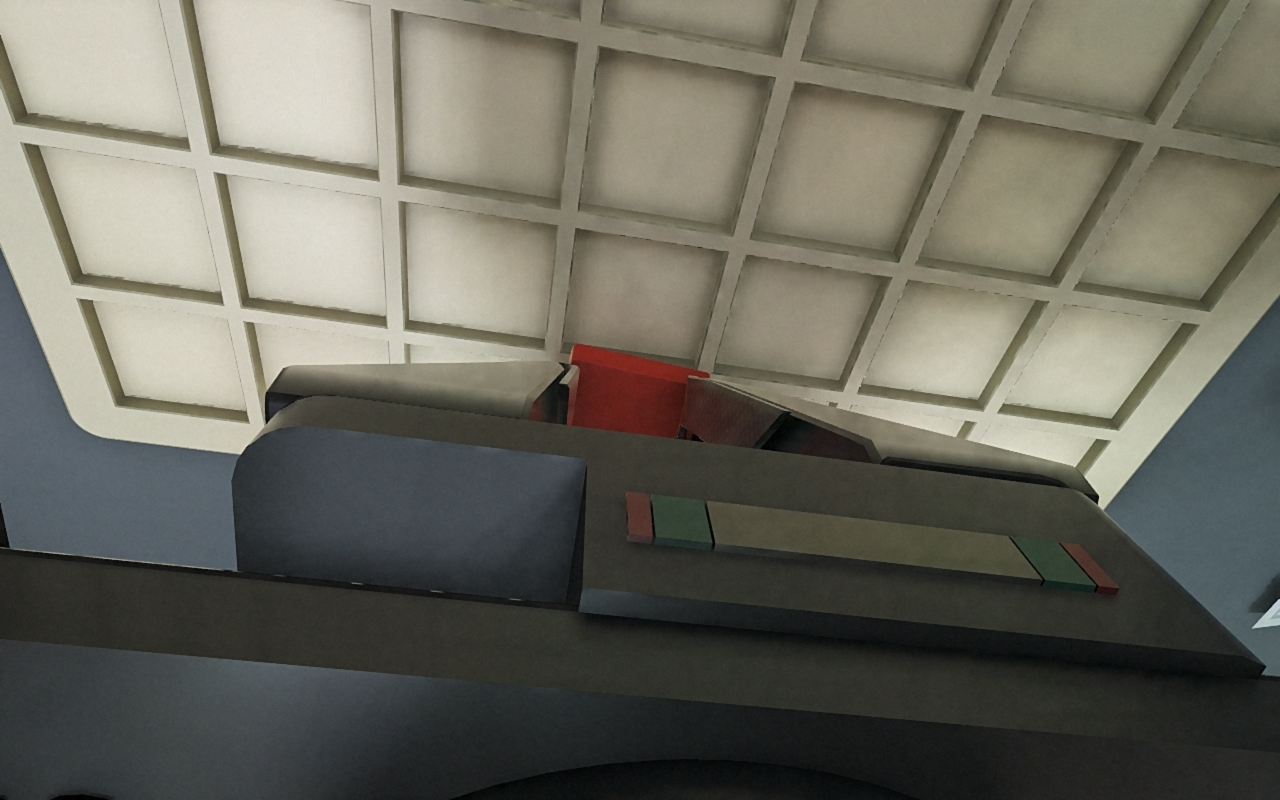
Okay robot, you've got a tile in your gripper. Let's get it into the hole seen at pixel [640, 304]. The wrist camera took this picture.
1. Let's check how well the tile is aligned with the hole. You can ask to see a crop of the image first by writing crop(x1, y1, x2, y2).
crop(440, 160, 820, 540)
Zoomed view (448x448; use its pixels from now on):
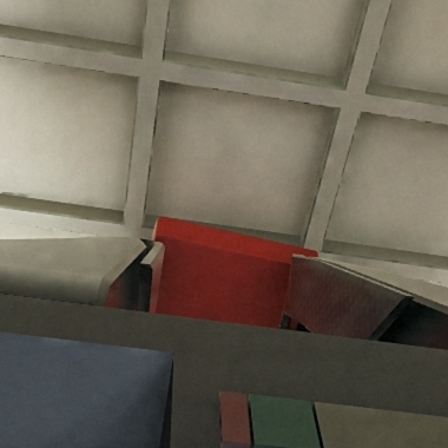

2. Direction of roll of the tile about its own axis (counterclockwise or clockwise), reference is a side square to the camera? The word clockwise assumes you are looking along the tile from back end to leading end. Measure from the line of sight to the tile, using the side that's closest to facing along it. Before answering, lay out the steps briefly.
Across its leading end, its midline runs from [140, 275] to [293, 308]
Square to the camera, that would run from [138, 289] to [297, 294]
So it's rolled about 14° clockwise
Answer: clockwise

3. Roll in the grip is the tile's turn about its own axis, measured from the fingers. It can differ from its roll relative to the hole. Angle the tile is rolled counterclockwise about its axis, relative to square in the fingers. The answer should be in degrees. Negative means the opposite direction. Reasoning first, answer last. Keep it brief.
Across its leading end, its midline runs from [140, 275] to [293, 308]
Square in the fingers, that would run from [139, 281] to [296, 302]
So it's rolled about 6° clockwise
Answer: -6

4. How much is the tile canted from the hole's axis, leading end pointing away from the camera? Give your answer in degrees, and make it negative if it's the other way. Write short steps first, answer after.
If it were straight, the tile would be seen about 41° from end-on
It's seen about 42° from end-on
Its back end leans 42 - 41 = 1° away from the camera, so its leading end points toward the camera
Answer: -1

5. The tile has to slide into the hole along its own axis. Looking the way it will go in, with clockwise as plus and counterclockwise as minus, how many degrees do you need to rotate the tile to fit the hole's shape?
-6°

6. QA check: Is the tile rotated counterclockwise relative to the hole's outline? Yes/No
No

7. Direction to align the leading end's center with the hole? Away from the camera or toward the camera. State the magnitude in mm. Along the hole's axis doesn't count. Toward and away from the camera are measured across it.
toward, 16.6 mm

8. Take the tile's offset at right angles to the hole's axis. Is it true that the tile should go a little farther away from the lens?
No

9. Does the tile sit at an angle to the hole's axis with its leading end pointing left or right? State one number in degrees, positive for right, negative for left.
-1

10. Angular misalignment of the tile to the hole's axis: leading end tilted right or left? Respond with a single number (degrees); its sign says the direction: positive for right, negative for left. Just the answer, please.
-1

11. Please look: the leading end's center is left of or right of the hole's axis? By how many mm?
left, 2.1 mm

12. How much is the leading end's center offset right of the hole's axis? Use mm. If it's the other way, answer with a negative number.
-2.1

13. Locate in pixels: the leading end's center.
[218, 292]

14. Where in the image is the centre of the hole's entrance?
[236, 170]

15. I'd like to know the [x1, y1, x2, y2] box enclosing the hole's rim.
[142, 81, 339, 248]

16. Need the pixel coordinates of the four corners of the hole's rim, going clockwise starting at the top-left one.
[160, 81], [339, 109], [301, 248], [142, 226]

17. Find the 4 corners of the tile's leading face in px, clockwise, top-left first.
[158, 213], [319, 249], [270, 360], [124, 331]

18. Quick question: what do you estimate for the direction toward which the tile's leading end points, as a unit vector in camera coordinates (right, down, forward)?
[0.01, -0.66, 0.75]

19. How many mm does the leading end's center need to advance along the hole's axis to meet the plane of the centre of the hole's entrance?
9.7 mm

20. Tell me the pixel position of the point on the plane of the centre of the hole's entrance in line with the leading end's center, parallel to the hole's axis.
[220, 254]
